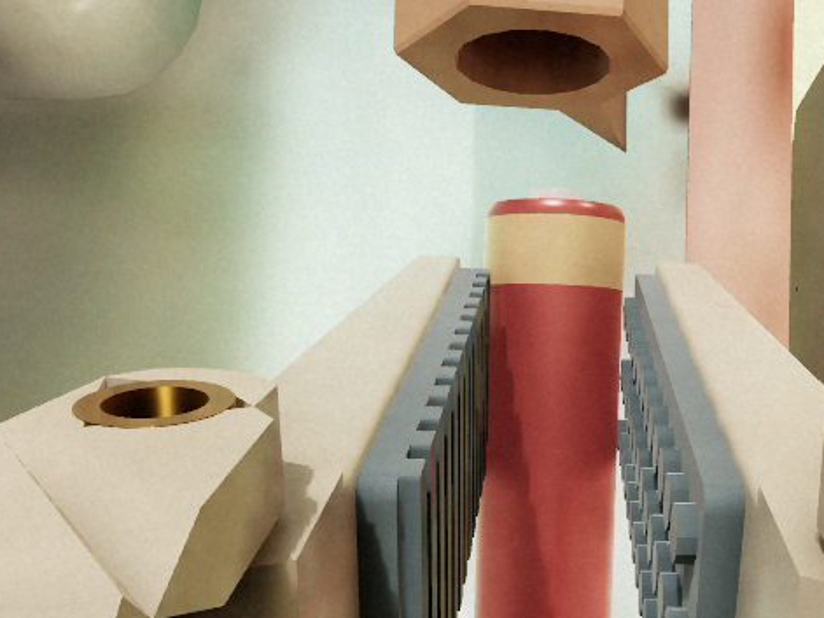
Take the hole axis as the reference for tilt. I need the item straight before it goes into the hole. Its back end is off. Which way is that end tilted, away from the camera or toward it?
Away from the camera.
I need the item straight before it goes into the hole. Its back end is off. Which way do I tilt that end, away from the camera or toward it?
Toward the camera.
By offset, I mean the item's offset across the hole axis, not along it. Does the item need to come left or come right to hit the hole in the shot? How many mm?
Left, 2.5 mm
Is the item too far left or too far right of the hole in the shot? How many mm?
Right, 2.5 mm
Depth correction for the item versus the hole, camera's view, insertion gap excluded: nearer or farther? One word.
nearer
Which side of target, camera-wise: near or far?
Far.
